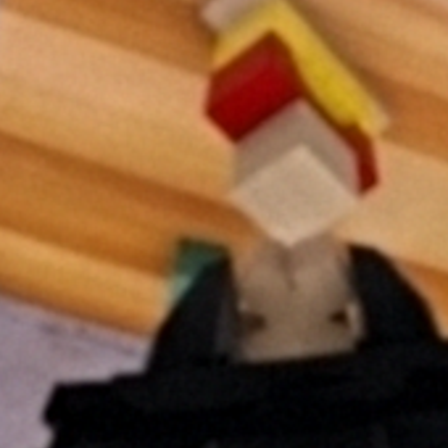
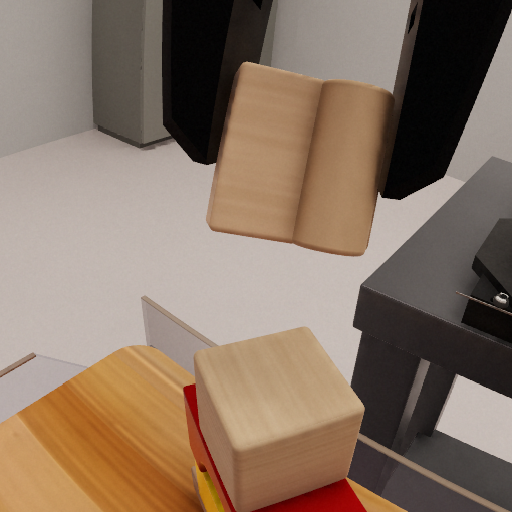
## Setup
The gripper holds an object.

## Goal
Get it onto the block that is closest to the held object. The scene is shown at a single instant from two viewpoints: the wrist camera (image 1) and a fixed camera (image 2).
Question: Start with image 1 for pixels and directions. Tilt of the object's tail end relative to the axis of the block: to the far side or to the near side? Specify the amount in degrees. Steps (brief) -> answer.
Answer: If it were straight, the object would be seen about 44° from end-on
It's seen about 18° from end-on
Its tail end leans 44 - 18 = 26° to the near side, so its leading end points to the far side
So: 26° to the near side
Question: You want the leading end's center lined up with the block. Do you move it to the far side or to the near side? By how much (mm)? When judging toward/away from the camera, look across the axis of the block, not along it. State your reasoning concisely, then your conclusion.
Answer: Image 1: leading end at [295, 282], block at [294, 202]
Image 2: leading end at [288, 237], block at [276, 377]
Let g be the gap along the axis, d the offset away from image 1's camera, and s the offset to the right in image 1
s ≈ -0.1 mm
In image 1 it looks 20.8 mm out along the axis: 0.61 g + 0.79 d = 20.8
In image 2 it looks 24.1 mm out along the axis: 0.69 g - 0.71 d - 0.16 s = 24.1
Solving: g = 34.5 mm, d = -0.3 mm
So: 0.3 mm to the far side
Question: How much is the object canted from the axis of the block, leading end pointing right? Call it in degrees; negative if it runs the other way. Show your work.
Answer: Leading end at [295, 282]
20 mm back along its center line: [295, 308]
If it were straight, that would be at [296, 339]
The difference has a component of 0.7 px left
At about 4.18 px/mm, that's 0.7 / 4.18 = 0.2 mm
Its tail end leans asin(0.2 / 20) = 1° that way, so its leading end points right
So: 1
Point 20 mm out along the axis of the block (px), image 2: [282, 304]
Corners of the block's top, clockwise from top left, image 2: [191, 348], [308, 322], [368, 406], [235, 447]
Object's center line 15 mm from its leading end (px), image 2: [304, 152]
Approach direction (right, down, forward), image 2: [-0.14, 0.86, 0.50]
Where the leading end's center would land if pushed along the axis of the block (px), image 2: [276, 376]
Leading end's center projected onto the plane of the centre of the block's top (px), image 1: [294, 202]
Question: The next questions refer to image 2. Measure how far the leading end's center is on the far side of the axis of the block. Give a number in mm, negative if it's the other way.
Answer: 0.3
